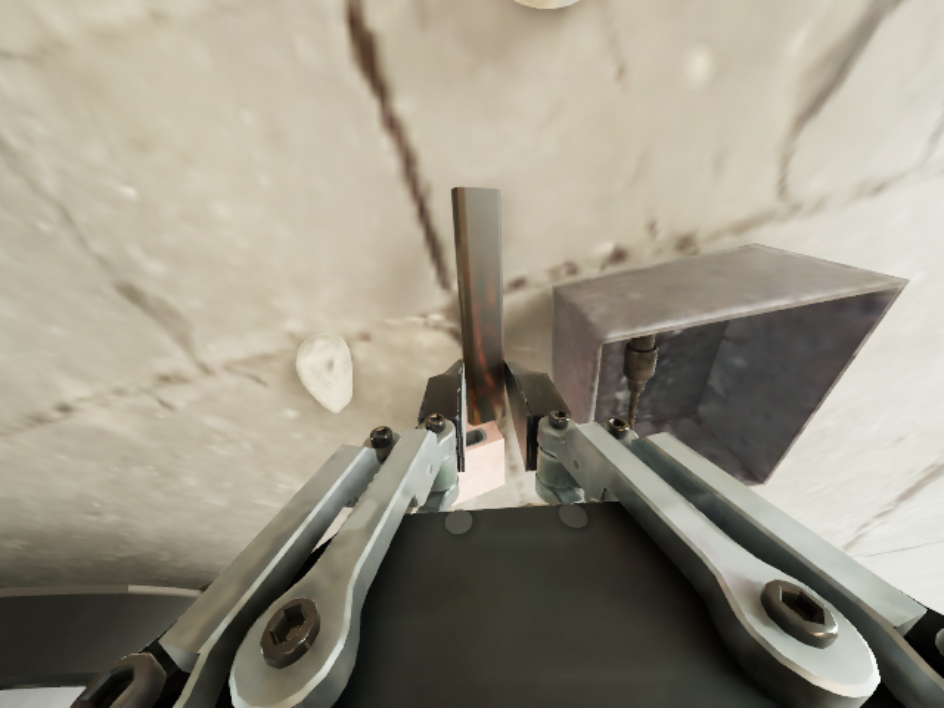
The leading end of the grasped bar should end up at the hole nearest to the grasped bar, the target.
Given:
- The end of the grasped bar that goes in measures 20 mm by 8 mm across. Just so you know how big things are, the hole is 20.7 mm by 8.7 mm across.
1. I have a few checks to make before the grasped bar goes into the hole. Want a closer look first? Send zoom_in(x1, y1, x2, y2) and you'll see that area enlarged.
zoom_in(310, 210, 600, 500)
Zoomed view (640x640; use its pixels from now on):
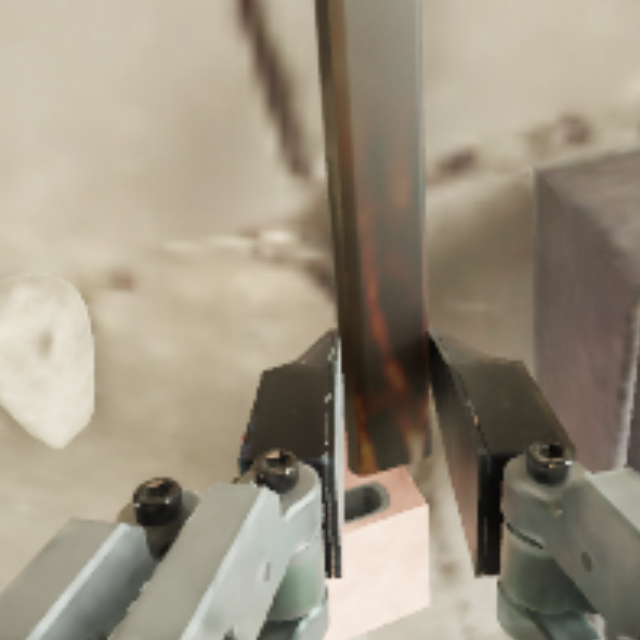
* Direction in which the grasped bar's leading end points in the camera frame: [0.06, 0.95, 0.32]
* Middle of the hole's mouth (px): (342, 508)
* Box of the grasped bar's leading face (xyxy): [347, 442, 431, 477]
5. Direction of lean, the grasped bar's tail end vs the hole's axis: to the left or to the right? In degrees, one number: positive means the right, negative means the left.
2
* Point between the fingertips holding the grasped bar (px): (382, 339)
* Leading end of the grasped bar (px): (389, 459)
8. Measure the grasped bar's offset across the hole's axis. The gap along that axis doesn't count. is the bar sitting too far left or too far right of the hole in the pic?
too far right
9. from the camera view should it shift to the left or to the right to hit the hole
to the left
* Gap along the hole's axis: 21.8 mm
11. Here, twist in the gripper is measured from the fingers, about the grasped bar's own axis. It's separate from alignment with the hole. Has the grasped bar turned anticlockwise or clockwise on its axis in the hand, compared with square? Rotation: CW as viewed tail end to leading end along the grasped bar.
Anticlockwise
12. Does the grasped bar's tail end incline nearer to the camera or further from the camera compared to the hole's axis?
Further
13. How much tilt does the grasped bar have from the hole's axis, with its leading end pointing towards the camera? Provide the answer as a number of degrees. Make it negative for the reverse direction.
15
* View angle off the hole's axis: 39°
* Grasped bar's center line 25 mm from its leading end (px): (384, 356)
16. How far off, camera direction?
5.6 mm too close to the camera.
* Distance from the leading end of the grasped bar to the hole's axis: 13.6 mm
